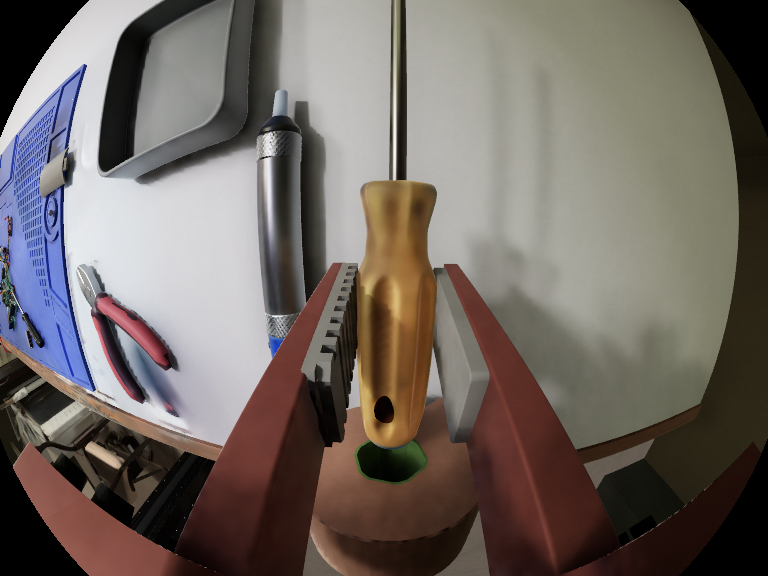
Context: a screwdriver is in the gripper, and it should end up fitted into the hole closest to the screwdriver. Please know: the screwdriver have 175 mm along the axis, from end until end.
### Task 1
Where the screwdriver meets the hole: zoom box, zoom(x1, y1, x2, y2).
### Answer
zoom(250, 190, 580, 520)
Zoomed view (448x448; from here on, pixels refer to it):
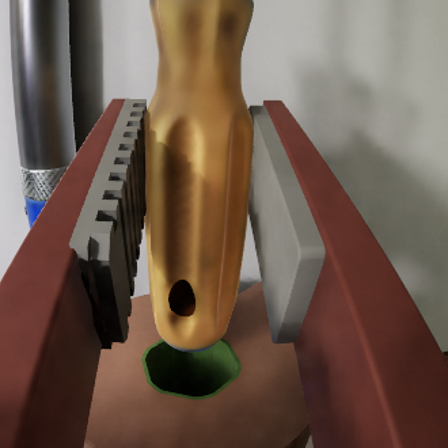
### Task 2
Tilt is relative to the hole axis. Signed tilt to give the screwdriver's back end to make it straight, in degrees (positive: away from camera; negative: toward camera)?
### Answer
+3°
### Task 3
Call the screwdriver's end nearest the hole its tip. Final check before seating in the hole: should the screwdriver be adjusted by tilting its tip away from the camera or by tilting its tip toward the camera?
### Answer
It should be adjusted by tilting its tip 3° toward the camera.
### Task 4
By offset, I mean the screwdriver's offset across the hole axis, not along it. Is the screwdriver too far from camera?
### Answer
Yes
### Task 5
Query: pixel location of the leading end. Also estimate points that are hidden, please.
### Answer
(191, 336)
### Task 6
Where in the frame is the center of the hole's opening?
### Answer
(190, 362)
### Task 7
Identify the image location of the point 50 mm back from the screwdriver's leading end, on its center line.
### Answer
(197, 138)
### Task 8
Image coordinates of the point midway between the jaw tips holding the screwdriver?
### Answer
(196, 144)
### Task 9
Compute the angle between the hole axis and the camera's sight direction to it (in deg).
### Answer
44°
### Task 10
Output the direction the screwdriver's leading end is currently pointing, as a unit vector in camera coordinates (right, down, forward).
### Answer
[-0.01, 0.97, 0.26]
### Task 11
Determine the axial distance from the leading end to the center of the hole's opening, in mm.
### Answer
3.6 mm
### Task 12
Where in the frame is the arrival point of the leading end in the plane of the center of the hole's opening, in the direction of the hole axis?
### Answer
(191, 346)
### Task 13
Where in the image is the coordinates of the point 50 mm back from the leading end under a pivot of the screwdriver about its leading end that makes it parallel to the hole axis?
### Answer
(192, 135)
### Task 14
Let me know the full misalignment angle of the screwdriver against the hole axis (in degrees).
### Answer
3°
